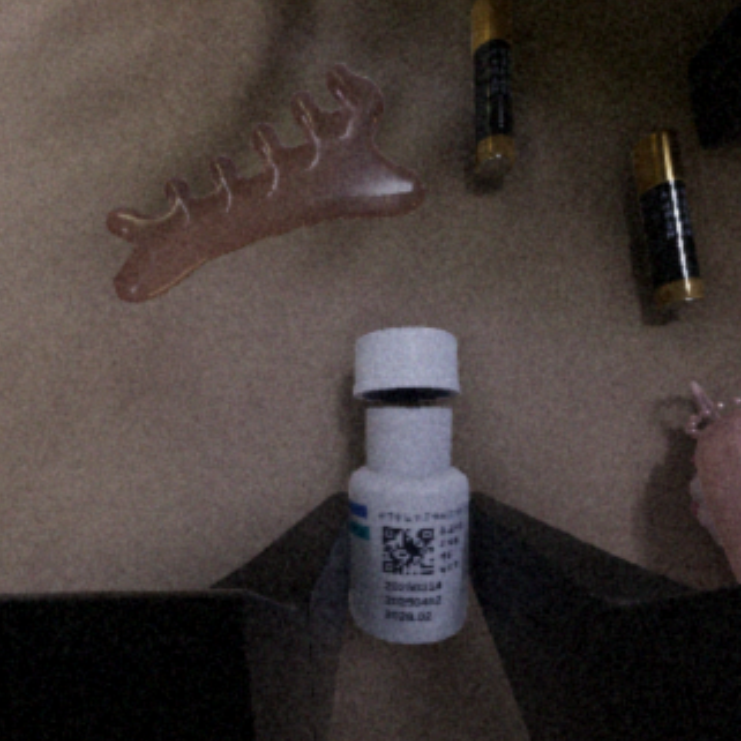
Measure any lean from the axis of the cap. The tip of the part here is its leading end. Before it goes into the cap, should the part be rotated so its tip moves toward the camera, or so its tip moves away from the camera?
It should be rotated so its tip moves away from the camera.
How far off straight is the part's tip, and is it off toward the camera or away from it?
8°, toward the camera
